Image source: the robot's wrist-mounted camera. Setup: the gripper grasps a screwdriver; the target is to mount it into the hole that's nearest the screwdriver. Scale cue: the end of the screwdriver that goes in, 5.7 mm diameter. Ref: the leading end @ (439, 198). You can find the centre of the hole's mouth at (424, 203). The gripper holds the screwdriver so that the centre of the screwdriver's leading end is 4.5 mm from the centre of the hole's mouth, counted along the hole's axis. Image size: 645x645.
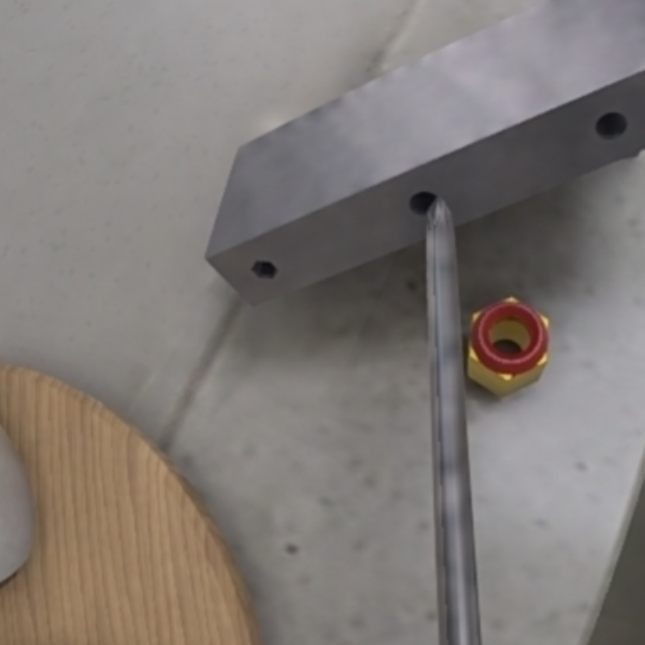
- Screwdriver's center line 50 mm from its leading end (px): (447, 396)
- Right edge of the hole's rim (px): (440, 203)
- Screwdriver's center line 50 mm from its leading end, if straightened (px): (449, 395)
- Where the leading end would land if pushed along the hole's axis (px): (438, 185)

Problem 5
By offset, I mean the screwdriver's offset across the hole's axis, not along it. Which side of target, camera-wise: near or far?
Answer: Near.

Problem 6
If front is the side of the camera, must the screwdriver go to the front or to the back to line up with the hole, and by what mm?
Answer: To the back, 5.0 mm.

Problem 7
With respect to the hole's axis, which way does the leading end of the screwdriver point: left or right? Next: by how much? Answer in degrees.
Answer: 0 degrees
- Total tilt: 1 degree
